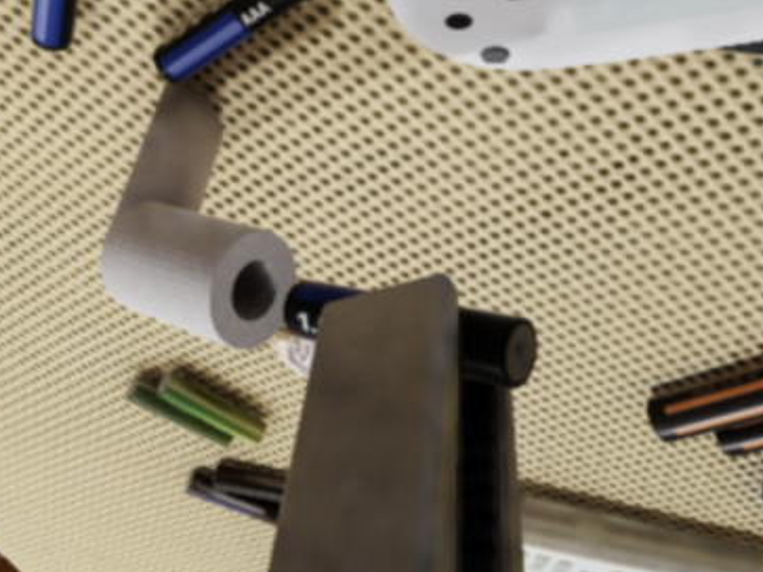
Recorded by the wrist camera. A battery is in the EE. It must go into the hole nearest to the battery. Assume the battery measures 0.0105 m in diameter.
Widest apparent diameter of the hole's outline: 64 px
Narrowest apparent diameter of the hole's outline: 43 px
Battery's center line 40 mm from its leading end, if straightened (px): [497, 371]
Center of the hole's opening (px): [255, 290]
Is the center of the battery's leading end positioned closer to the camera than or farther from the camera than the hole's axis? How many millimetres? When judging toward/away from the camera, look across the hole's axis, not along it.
Closer, 8.8 mm
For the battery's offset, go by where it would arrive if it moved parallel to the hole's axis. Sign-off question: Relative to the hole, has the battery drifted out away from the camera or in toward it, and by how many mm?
In toward the camera, 8.8 mm
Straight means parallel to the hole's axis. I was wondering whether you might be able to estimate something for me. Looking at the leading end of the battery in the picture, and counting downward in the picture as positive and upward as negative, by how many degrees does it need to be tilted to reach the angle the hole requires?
-5°
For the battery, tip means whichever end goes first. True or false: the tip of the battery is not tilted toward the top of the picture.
True
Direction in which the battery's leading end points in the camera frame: [-0.70, -0.06, 0.71]
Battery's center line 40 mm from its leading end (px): [501, 349]
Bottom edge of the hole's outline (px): [245, 321]
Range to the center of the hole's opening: 19.0 cm
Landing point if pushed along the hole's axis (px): [224, 283]
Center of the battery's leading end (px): [300, 308]
